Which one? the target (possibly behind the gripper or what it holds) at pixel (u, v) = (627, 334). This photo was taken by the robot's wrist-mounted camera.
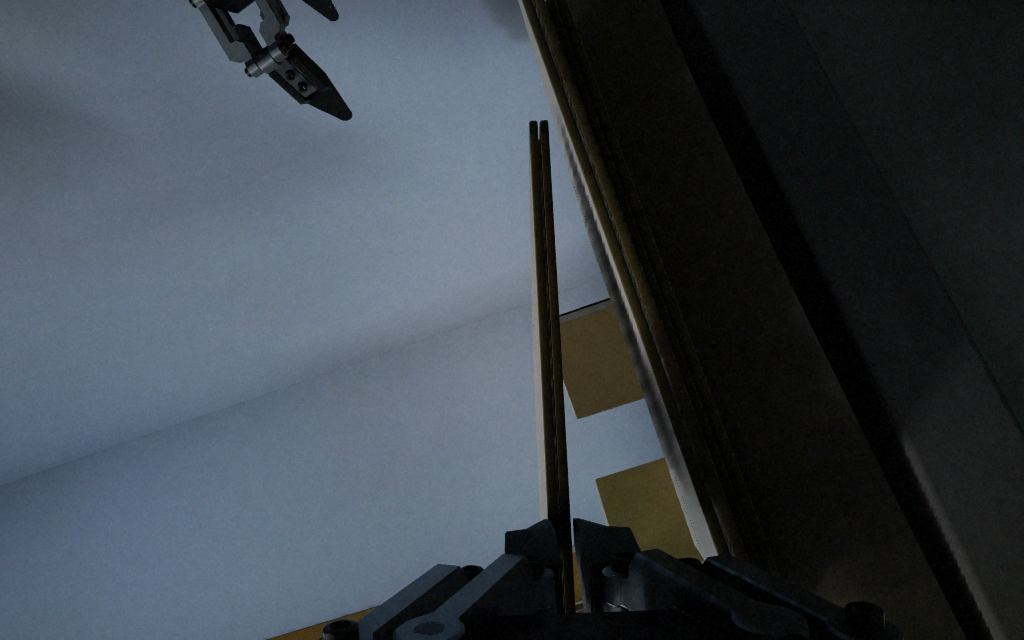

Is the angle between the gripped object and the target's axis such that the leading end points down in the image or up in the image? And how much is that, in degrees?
15.9° down

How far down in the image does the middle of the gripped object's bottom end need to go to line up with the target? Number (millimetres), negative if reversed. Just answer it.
-29.5

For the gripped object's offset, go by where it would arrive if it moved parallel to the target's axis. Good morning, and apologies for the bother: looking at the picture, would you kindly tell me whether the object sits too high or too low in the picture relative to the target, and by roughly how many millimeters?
Too low, by 29.5 mm

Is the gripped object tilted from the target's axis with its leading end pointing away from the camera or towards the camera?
away

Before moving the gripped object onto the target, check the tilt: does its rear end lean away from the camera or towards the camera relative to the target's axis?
towards

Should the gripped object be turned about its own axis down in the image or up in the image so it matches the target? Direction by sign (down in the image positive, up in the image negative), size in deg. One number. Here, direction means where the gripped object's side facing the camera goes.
1.8

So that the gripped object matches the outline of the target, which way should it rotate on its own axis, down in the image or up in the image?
down
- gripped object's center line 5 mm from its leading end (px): [543, 429]
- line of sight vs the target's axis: 88.7°
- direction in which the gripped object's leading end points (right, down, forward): [1.00, -0.04, -0.01]
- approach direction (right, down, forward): [0.94, -0.32, -0.12]
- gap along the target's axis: 43.0 mm
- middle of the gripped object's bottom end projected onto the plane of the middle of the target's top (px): [649, 398]
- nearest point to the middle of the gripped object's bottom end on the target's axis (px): [537, 364]
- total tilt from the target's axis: 17.5°
